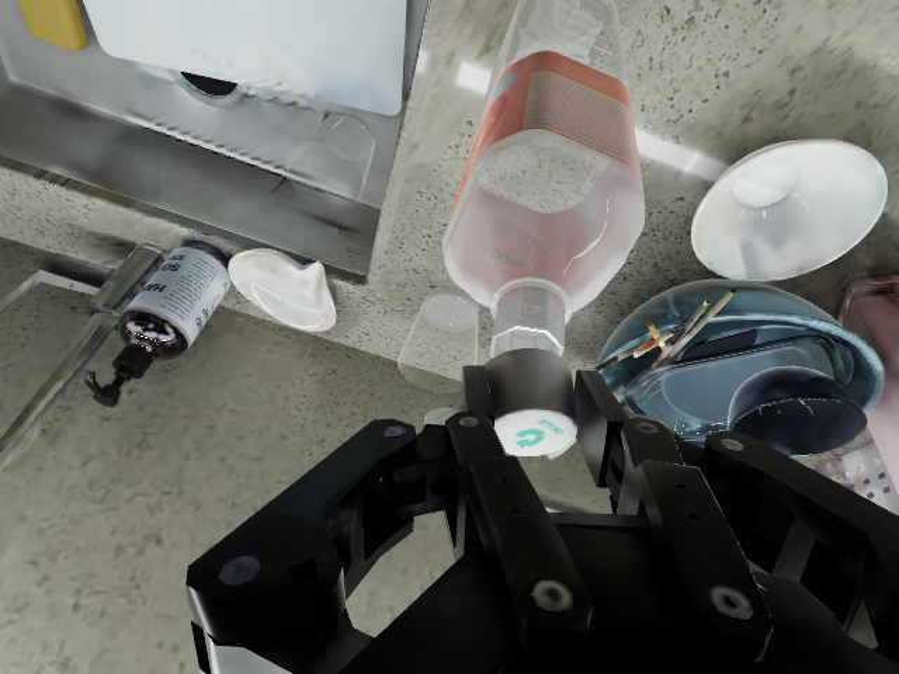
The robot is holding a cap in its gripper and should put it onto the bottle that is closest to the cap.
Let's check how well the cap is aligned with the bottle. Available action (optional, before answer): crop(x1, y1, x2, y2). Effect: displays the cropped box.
crop(420, 260, 600, 440)
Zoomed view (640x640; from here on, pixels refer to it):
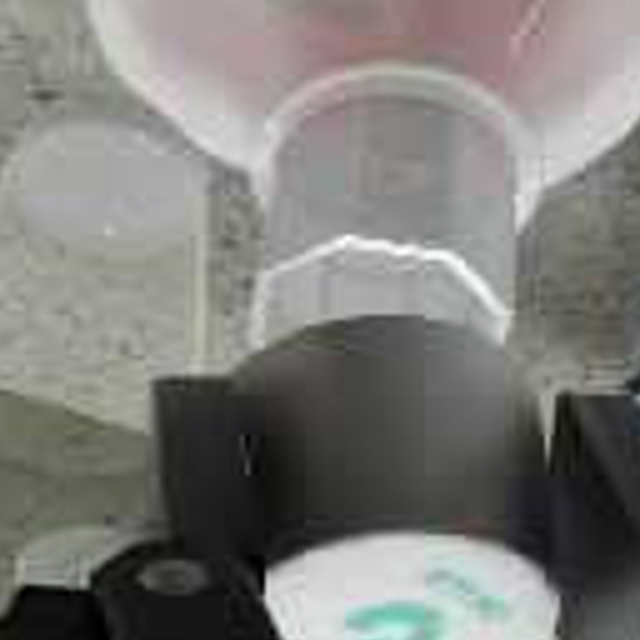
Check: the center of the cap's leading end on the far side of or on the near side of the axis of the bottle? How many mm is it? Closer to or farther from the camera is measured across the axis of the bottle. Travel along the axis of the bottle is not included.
Far side, 0.3 mm
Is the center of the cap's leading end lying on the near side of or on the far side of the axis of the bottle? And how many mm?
Far side, 0.3 mm
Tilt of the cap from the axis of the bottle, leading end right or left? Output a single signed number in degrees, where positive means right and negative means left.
-9
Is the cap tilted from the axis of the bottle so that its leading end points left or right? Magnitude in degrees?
Left, 9 degrees
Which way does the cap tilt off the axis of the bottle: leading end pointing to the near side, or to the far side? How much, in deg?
Far side, 1 degree
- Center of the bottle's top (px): (376, 326)
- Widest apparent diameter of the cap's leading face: 331 px
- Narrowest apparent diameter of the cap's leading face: 202 px
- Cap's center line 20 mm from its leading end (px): (388, 592)
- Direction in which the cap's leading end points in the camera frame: [0.02, -0.74, 0.67]
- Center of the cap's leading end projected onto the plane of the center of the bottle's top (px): (379, 328)
